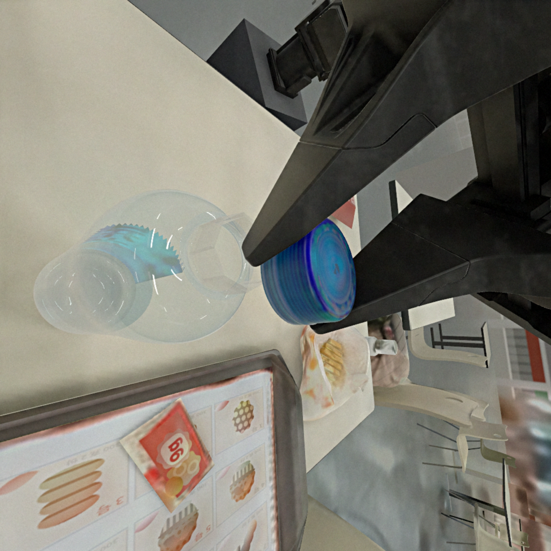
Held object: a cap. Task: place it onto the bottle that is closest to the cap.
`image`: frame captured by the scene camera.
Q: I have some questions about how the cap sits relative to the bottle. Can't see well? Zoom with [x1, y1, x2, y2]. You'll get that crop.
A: [180, 140, 390, 350]
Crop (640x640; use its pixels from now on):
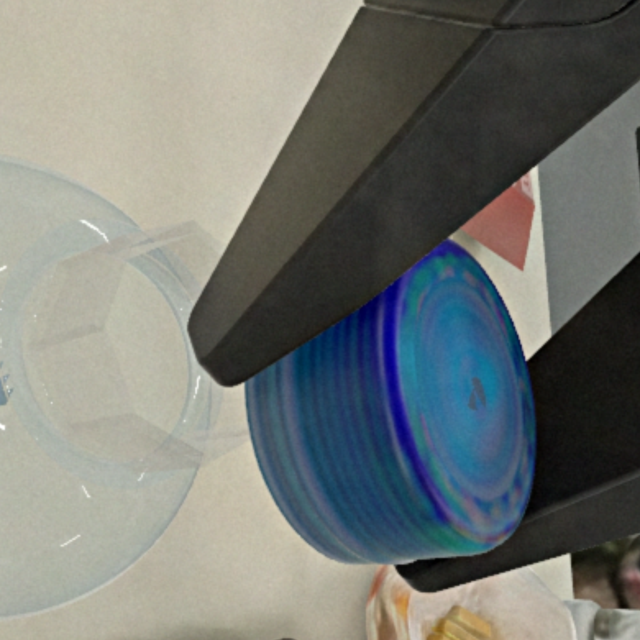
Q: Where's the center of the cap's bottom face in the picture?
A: (343, 414)
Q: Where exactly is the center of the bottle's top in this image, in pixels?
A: (198, 341)
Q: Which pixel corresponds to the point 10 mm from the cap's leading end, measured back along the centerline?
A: (423, 398)
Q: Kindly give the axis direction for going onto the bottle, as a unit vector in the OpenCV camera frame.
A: [-0.75, 0.12, 0.65]
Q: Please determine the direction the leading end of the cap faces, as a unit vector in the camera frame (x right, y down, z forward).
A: [-0.76, 0.16, 0.63]
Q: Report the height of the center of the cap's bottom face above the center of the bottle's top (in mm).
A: 11.8
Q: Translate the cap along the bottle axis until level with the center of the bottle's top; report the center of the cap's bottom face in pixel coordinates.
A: (264, 425)
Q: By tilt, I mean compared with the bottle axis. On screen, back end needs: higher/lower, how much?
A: Lower, 2°
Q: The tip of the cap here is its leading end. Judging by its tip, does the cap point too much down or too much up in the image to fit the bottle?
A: down
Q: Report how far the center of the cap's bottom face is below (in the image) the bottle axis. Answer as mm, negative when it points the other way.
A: 11.0
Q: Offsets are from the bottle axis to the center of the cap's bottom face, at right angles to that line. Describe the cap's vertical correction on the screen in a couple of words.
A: Move it up
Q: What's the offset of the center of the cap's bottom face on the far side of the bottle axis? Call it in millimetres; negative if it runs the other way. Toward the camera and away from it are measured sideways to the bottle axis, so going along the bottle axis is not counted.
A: 7.9
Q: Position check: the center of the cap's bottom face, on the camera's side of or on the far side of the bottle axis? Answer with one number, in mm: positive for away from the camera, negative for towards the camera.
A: 7.9
